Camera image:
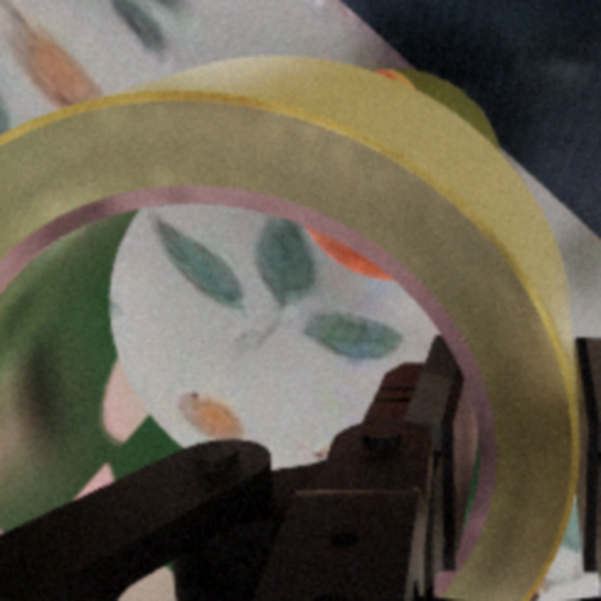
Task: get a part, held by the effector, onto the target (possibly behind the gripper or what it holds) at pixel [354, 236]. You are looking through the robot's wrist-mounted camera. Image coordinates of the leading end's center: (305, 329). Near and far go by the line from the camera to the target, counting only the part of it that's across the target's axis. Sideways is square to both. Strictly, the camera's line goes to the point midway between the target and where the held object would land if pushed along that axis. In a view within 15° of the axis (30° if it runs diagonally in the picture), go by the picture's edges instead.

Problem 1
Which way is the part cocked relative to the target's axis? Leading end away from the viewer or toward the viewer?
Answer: Away
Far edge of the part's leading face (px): (172, 515)
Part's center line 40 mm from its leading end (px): (240, 427)
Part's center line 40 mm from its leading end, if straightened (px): (190, 492)
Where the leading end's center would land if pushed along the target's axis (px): (364, 244)
